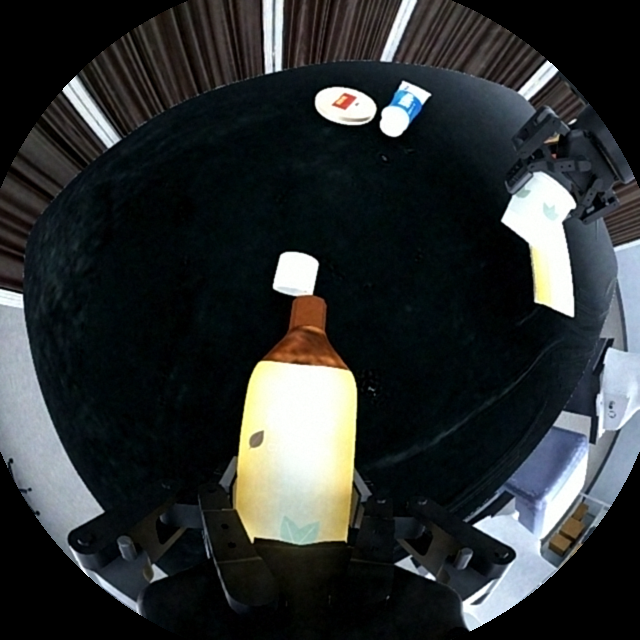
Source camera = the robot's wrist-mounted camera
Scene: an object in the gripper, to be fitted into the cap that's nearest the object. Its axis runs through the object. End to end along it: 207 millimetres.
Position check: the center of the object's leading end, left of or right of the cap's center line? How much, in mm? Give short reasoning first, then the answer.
Leading end at (309, 303), cap at (292, 291)
Gap along the axis ≈ 7.0 mm
Pushed straight in, it lands at (311, 293)
Its miss has a component of 19.4 px right
Scale that way ≈ 1.41 px/mm
Offset = 19.4 / 1.41 = 13.8 mm
Answer: right, 13.8 mm
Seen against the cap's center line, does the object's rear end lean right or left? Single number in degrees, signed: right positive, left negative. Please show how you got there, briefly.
Leading end at (309, 303)
50 mm back along its center line: (302, 375)
If it were straight, that would be at (295, 374)
The difference has a component of 5.3 px right
At about 1.55 px/mm, that's 5.3 / 1.55 = 3.4 mm
Its rear end leans asin(3.4 / 50) = 4° that way, so its leading end points left
Answer: 4
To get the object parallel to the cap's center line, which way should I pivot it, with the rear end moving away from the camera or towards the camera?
away
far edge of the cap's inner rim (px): (292, 294)
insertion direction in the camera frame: [0.19, -0.98, 0.11]
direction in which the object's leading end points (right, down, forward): [0.07, -0.90, 0.43]
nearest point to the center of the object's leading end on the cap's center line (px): (290, 301)
